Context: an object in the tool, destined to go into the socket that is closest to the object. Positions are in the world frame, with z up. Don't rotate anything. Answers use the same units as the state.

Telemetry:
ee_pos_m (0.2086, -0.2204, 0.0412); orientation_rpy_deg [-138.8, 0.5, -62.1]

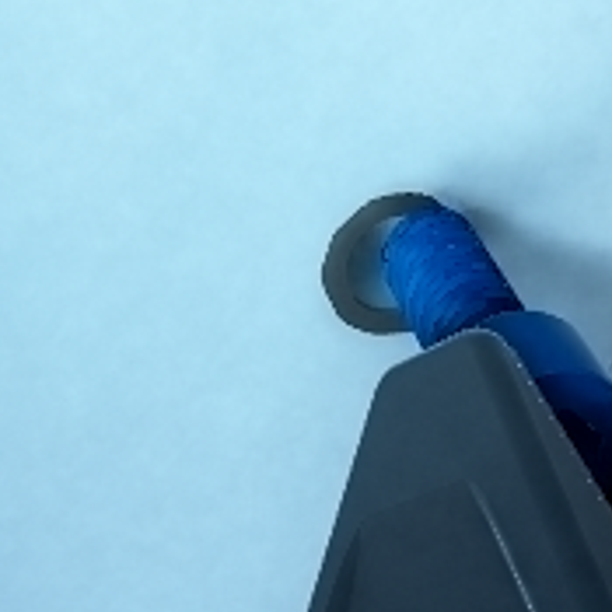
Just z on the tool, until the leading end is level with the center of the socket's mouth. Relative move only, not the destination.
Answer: (0.0000, 0.0000, -0.0048)
